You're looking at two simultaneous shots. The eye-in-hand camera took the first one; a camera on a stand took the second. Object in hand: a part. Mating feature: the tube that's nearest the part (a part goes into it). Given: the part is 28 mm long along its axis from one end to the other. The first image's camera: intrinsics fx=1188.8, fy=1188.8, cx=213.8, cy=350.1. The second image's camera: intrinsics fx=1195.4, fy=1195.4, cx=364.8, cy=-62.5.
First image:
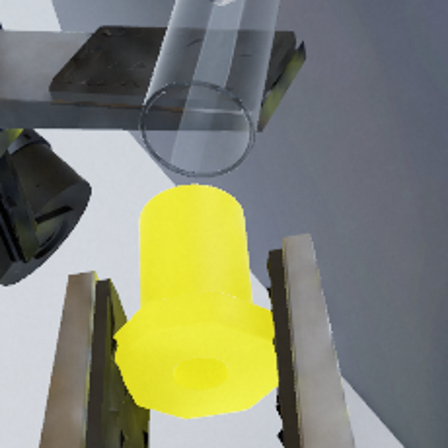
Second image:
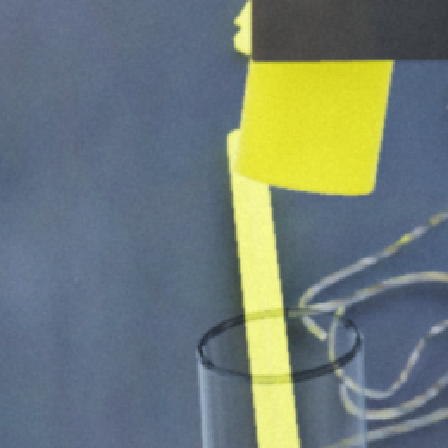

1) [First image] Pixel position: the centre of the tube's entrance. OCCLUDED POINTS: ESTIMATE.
[196, 132]

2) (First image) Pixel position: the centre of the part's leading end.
[191, 218]

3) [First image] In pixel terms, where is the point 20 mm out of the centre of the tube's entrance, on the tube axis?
[177, 210]

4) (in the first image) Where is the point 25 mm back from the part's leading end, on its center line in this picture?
[199, 353]

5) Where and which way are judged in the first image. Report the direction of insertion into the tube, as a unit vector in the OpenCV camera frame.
[0.13, -0.71, 0.69]

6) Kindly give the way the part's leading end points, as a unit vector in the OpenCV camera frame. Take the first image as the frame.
[-0.06, -0.82, 0.57]

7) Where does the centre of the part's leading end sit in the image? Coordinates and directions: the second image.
[303, 182]

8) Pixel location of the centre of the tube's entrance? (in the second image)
[279, 340]

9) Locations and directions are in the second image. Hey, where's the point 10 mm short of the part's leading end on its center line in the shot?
[316, 94]

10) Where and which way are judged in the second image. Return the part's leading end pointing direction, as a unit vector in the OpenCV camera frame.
[-0.15, 0.99, -0.09]

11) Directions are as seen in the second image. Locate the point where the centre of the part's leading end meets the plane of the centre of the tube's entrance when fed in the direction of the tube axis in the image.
[310, 334]

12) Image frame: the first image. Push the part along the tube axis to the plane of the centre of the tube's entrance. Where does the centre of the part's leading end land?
[207, 149]

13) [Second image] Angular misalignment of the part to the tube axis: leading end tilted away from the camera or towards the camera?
Towards

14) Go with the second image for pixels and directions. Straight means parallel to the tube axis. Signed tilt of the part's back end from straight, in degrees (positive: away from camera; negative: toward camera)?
+9°

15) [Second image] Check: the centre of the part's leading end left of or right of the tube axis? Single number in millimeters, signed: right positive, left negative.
+3.5

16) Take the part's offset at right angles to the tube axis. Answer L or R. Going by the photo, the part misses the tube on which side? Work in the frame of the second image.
R

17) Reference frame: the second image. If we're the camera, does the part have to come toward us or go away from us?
toward us

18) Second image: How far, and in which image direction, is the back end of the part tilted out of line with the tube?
12° to the right

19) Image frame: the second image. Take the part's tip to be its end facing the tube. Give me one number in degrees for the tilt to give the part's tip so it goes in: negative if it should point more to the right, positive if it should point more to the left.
-12°
